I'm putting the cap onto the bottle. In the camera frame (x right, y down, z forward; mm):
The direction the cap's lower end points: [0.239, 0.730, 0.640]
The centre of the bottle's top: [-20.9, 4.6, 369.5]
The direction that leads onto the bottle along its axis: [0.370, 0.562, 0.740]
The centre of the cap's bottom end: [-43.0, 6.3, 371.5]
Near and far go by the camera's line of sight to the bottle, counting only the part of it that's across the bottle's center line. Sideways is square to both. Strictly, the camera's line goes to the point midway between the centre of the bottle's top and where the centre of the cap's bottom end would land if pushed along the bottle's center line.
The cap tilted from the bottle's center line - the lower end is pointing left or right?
left
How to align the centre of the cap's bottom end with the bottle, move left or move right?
right
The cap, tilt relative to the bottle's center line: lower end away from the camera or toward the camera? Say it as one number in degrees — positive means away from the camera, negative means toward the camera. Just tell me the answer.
-6
